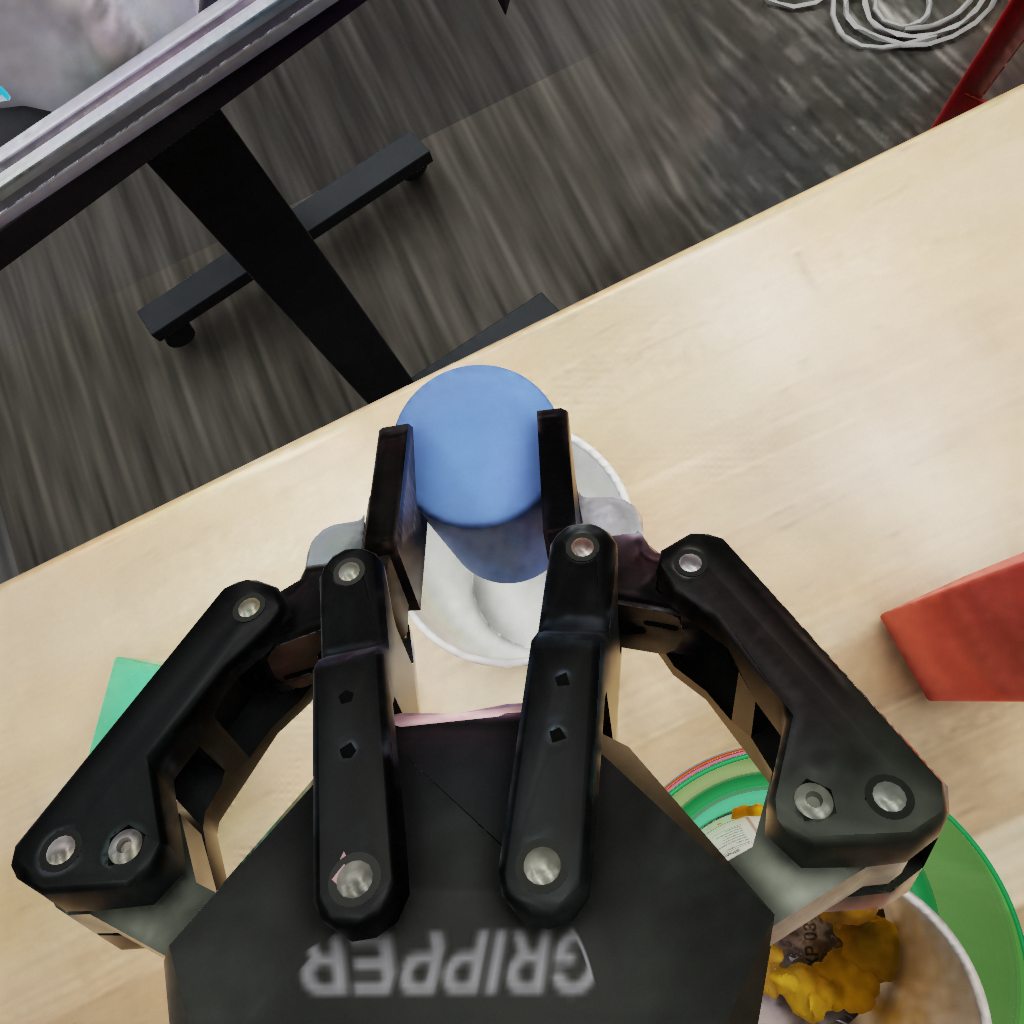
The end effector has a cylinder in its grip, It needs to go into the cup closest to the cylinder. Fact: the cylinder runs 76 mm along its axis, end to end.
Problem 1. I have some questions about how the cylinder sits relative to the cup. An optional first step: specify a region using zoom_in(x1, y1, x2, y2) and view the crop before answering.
zoom_in(220, 330, 740, 850)
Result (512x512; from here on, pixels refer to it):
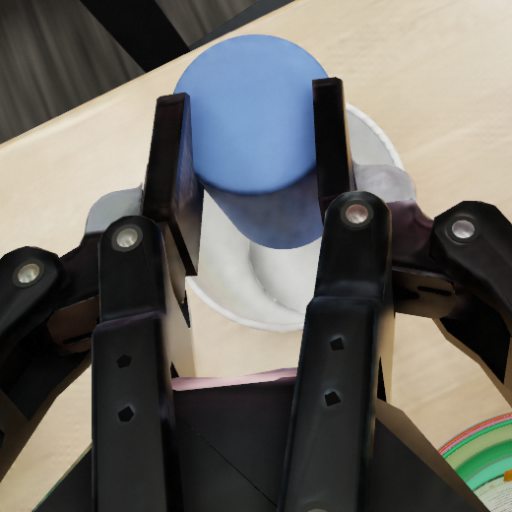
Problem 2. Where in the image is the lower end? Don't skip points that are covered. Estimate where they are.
[284, 189]
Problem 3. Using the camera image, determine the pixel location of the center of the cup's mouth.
[285, 206]
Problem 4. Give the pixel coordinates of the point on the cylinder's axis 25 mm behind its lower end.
[275, 169]
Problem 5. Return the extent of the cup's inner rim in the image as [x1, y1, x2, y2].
[172, 95, 402, 323]
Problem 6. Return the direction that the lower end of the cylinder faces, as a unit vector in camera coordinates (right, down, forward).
[0.09, 0.24, 0.97]
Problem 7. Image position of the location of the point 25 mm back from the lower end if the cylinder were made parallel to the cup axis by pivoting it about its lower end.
[270, 171]
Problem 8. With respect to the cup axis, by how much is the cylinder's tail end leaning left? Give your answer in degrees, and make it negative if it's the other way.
-3
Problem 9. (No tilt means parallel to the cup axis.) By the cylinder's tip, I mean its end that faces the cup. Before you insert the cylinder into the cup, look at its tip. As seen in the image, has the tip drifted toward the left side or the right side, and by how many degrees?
The left side, 3 degrees
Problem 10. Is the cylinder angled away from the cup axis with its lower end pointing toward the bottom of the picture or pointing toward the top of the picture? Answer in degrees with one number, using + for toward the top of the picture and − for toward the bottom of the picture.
-1
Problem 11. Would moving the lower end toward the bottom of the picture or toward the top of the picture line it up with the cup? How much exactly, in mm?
Down, 4.1 mm
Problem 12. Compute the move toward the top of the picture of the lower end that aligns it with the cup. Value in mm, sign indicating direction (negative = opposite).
-4.1
